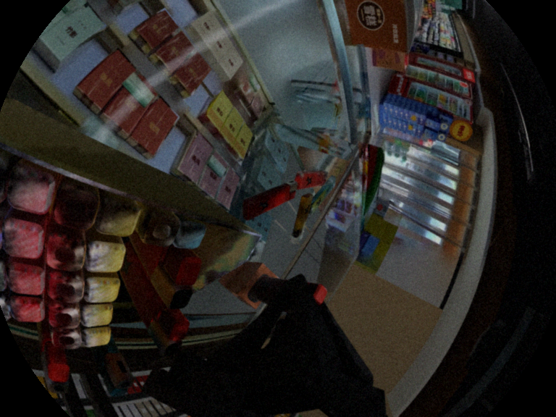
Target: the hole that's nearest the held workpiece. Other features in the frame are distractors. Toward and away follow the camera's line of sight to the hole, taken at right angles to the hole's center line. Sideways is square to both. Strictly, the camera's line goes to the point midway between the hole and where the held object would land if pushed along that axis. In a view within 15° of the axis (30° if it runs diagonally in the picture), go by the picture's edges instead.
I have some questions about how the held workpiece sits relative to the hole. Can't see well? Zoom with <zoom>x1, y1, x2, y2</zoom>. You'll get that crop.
<zoom>220, 250, 320, 350</zoom>
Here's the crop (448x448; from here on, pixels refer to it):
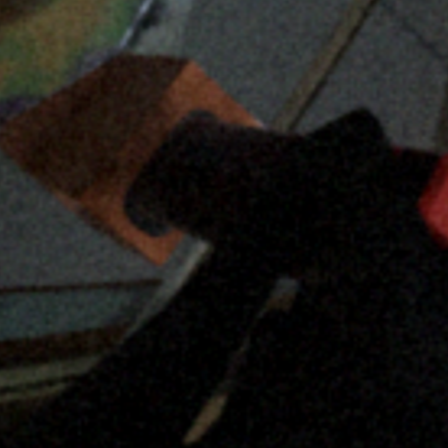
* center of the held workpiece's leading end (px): (171, 166)
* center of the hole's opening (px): (179, 173)
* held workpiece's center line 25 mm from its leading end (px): (230, 184)
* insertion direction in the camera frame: [-0.51, 0.20, 0.84]
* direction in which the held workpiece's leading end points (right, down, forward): [-0.50, 0.21, 0.84]
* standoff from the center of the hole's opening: 10.5 mm
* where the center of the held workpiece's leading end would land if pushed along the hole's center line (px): (151, 159)
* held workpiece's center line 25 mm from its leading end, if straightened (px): (230, 185)
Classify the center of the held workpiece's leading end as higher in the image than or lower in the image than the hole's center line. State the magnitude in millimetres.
higher, 0.9 mm
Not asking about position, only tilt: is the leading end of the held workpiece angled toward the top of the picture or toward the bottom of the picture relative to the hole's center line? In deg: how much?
0 deg
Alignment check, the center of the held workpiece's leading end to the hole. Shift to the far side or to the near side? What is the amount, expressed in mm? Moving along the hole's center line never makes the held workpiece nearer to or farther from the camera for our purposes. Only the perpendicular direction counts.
far side, 7.4 mm
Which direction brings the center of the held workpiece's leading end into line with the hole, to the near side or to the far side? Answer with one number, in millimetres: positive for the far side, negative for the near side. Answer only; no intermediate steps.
7.4
